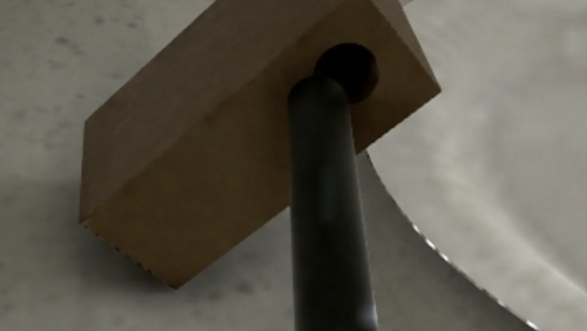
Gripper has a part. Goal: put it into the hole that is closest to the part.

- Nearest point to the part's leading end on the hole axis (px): (349, 84)
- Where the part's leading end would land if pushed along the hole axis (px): (314, 93)
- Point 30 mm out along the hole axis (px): (385, 188)
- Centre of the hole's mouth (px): (346, 75)
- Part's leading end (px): (317, 103)
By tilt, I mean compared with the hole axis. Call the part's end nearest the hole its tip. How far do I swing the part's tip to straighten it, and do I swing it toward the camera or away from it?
4.6°, toward the camera
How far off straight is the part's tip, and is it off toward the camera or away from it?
4.6°, away from the camera
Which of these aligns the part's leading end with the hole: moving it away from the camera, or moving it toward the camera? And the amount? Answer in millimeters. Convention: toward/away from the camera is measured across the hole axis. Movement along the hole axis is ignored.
Toward, 1.2 mm
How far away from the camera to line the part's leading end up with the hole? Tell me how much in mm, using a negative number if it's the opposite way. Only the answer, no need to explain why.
-1.2
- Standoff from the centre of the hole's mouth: 2.9 mm
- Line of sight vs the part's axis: 28.9°
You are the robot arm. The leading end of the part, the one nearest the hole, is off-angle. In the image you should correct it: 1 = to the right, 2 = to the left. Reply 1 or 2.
2
